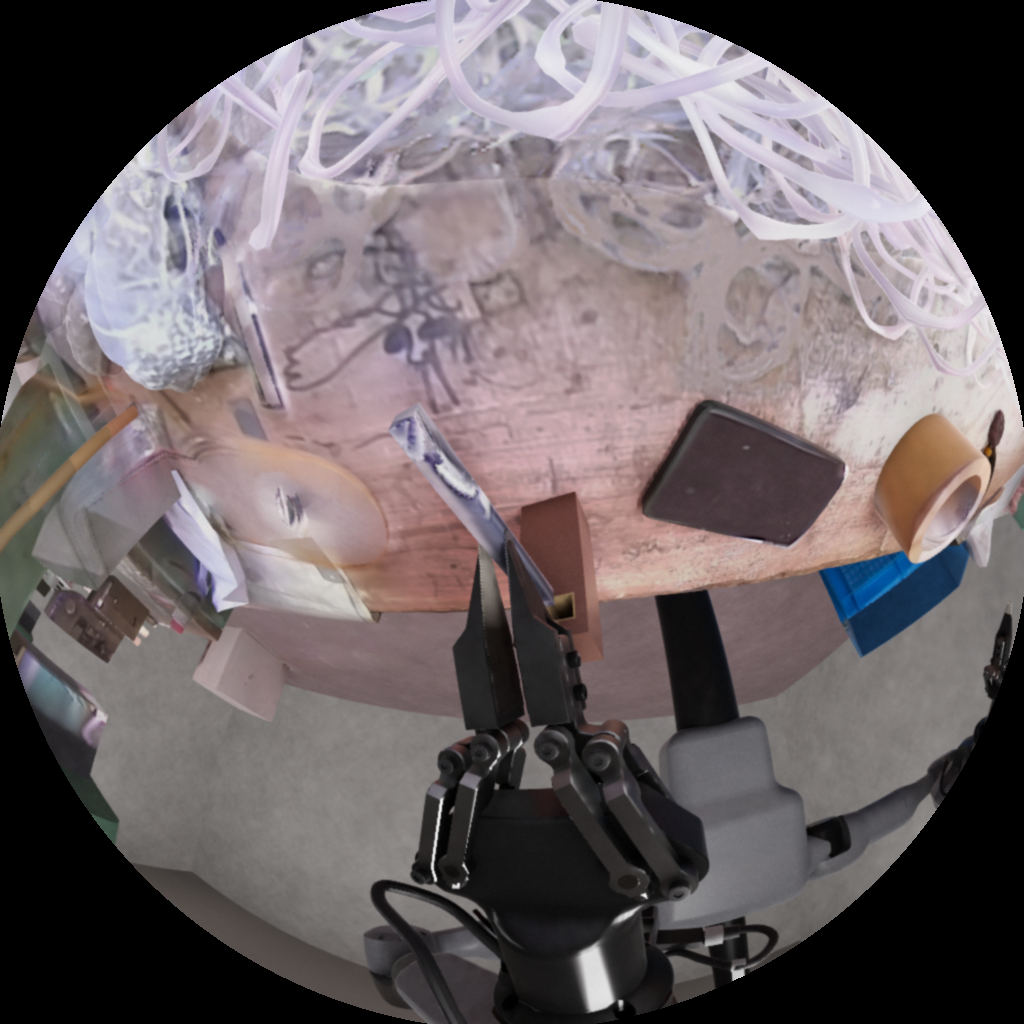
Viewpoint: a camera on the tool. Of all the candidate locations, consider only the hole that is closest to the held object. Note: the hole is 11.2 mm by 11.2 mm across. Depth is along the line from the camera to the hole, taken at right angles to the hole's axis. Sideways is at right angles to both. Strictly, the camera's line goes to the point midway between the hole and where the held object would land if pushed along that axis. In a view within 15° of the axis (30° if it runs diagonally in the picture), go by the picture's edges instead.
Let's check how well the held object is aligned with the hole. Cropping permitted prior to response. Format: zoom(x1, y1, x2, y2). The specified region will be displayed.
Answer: zoom(510, 550, 610, 650)
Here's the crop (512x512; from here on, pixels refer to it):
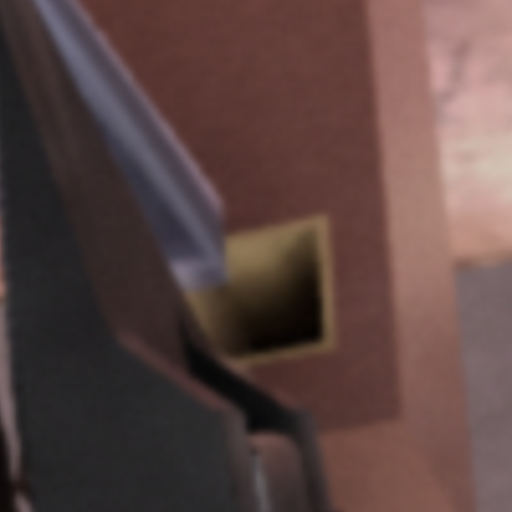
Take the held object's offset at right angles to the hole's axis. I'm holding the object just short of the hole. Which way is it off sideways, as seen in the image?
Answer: Left.
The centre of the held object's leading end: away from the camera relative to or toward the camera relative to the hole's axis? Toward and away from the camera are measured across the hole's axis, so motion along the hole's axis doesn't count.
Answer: away
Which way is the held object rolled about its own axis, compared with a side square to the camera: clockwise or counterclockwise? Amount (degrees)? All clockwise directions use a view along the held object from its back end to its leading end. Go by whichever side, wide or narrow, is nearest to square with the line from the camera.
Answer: 28.3° clockwise
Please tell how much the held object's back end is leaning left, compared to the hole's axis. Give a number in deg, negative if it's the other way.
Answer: 2.9
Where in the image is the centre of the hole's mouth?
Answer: [255, 295]
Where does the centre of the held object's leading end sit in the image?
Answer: [179, 253]
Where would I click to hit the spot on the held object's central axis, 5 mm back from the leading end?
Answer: [156, 224]
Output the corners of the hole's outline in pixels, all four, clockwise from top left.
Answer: [190, 252], [317, 225], [324, 341], [190, 366]
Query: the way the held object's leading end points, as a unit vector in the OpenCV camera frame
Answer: [0.44, 0.64, 0.63]
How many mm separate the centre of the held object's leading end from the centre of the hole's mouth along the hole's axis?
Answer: 4.4 mm
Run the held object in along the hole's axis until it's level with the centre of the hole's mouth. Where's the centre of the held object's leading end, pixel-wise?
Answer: [197, 280]
